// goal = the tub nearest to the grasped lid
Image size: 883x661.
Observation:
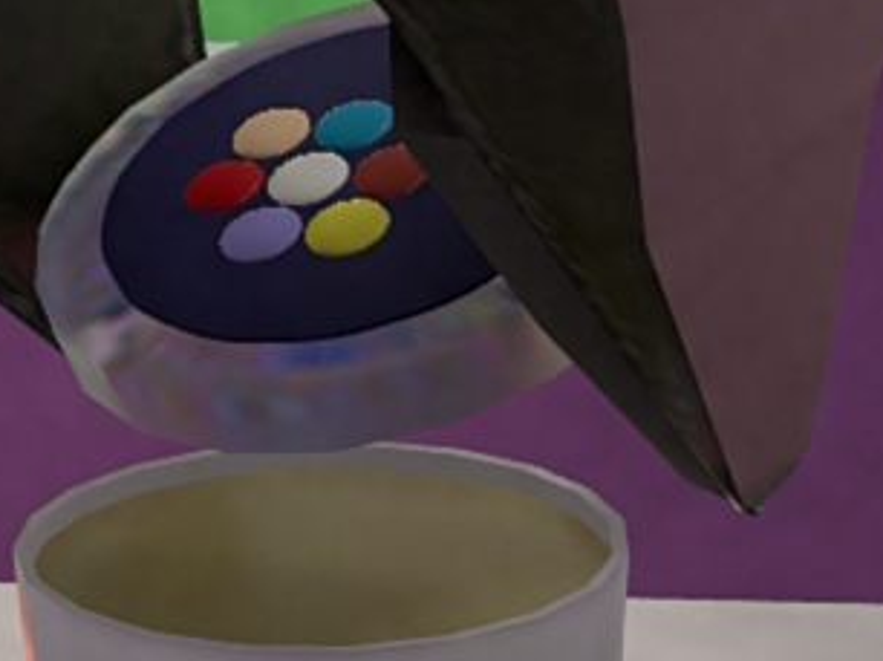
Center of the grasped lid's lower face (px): (368, 230)
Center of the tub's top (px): (318, 533)
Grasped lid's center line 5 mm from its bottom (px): (350, 175)
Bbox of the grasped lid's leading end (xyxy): [57, 42, 701, 453]
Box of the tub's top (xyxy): [122, 471, 517, 605]
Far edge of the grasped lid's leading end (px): (332, 63)
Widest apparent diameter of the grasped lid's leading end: 667 px
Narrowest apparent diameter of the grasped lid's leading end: 379 px
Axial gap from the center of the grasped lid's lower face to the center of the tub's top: 20.6 mm
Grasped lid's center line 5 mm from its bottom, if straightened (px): (366, 162)
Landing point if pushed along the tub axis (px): (373, 498)
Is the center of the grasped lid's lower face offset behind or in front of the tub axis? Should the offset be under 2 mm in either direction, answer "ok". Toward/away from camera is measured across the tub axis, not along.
Behind
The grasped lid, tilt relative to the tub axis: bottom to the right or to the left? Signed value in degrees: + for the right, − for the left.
13.8
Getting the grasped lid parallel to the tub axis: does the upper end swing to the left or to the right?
Right
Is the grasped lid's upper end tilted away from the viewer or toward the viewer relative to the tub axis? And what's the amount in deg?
Toward, 22.6 deg
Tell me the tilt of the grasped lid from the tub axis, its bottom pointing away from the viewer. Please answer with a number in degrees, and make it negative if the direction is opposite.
22.6
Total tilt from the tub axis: 26.3 deg
